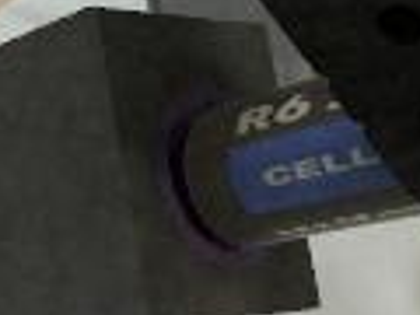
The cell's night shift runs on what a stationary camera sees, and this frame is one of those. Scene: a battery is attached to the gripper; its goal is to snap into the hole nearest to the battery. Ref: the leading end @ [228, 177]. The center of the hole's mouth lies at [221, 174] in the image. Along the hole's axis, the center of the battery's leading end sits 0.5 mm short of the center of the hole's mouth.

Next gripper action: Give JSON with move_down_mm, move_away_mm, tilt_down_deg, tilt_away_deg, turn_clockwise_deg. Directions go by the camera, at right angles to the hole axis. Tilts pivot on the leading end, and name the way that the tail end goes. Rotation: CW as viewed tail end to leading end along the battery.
{"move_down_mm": -0.5, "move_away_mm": -0.4, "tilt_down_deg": 0, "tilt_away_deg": 0, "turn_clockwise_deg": 0}
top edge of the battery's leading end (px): [209, 109]
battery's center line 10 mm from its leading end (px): [317, 156]
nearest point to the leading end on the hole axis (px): [225, 173]
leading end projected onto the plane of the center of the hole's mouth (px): [224, 178]
